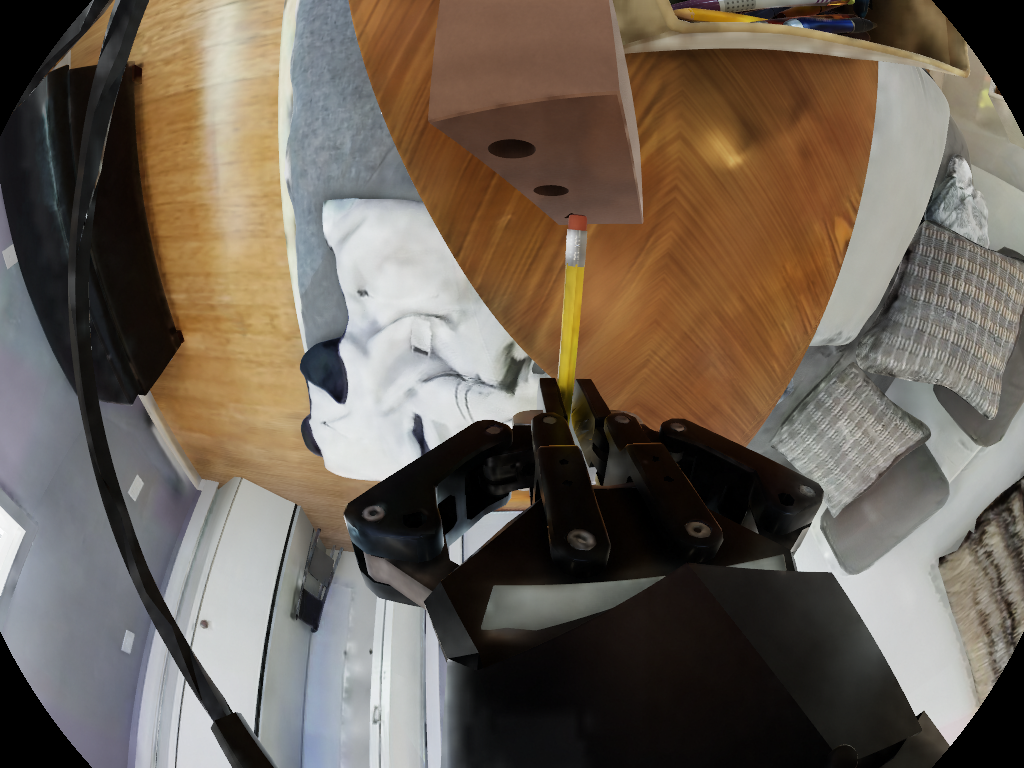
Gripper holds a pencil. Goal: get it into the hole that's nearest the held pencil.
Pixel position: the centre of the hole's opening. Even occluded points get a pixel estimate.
(551,190)
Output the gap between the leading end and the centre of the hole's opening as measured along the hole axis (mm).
8.9 mm
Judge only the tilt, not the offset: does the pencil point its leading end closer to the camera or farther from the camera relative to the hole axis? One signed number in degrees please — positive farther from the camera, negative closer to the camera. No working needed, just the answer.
-17
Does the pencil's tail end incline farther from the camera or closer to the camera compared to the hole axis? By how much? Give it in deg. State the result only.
farther, 17°
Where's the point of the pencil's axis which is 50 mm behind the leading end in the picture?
(568,343)
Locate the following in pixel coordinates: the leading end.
(578,214)
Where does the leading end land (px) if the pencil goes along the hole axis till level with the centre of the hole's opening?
(577,190)
